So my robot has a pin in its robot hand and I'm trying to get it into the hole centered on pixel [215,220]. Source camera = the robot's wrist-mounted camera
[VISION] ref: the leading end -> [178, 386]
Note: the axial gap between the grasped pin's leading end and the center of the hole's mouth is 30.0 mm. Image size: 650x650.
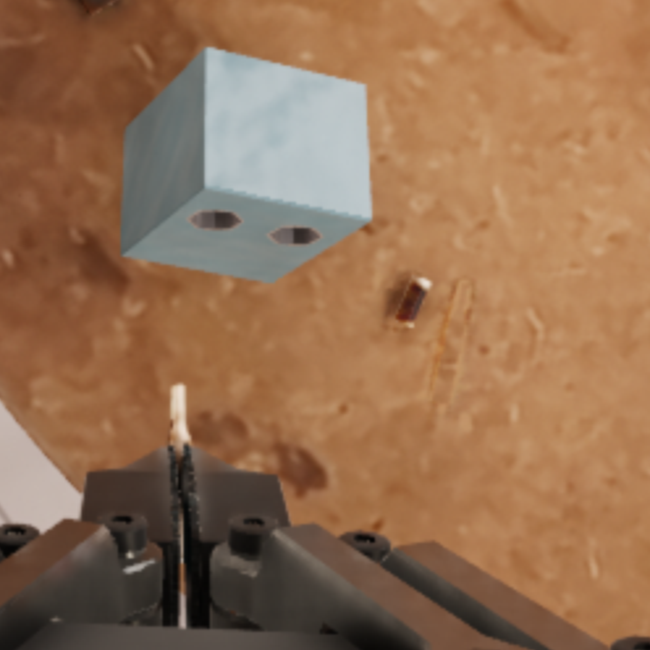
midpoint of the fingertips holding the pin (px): [177, 458]
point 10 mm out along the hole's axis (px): [214, 273]
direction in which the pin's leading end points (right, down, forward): [0.03, -0.91, 0.42]
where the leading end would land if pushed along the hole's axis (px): [181, 224]
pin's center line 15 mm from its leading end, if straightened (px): [177, 474]

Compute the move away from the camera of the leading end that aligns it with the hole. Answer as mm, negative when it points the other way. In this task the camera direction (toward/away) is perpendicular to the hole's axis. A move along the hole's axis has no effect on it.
-2.0

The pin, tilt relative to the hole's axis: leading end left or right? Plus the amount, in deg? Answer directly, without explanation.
left, 1 degree
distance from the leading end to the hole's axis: 6.3 mm
